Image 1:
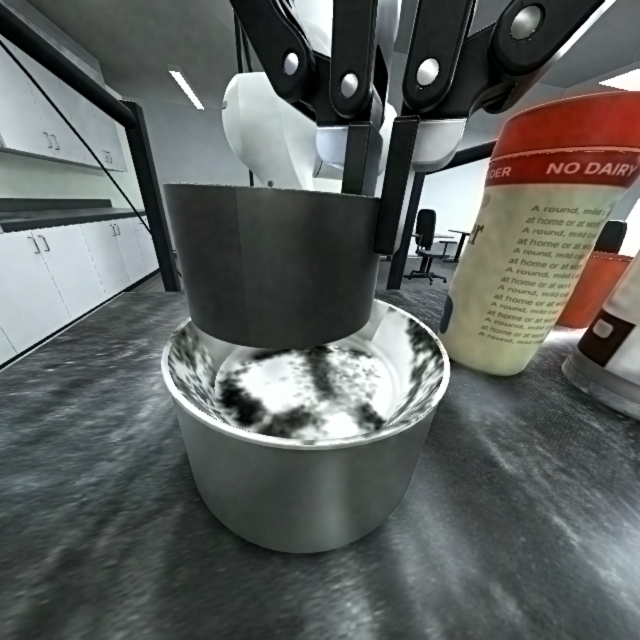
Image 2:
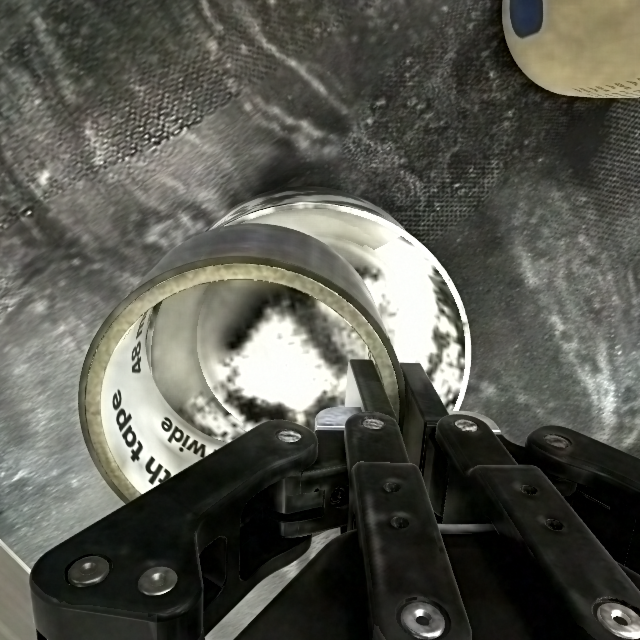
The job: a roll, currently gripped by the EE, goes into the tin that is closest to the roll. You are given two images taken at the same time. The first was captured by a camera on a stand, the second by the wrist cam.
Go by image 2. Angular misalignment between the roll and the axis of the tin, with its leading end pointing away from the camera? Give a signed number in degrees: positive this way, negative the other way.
0
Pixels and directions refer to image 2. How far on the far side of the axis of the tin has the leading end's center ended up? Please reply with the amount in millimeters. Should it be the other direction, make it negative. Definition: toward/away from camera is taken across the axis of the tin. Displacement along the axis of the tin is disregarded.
-9
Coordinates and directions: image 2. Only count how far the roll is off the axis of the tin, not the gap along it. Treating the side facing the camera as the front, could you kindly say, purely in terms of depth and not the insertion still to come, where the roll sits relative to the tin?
In front of it
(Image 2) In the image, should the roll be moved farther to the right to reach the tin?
Yes
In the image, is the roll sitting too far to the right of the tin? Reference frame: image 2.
No
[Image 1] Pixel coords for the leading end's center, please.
(285, 301)
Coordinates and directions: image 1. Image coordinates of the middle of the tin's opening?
(310, 328)
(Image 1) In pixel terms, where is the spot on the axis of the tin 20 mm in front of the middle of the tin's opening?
(312, 287)
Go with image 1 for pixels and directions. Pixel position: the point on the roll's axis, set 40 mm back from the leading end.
(283, 216)
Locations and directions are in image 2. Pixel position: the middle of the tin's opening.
(309, 367)
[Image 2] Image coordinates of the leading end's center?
(256, 349)
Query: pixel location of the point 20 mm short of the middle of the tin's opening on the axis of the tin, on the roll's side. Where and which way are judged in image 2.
(311, 390)
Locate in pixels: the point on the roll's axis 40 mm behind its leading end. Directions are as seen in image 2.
(247, 401)
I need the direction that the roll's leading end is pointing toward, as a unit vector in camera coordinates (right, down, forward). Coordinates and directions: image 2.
[-0.04, -0.32, 0.95]
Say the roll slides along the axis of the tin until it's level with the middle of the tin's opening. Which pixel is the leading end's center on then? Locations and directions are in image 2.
(257, 343)
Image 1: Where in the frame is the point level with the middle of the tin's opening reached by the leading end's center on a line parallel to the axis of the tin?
(285, 313)
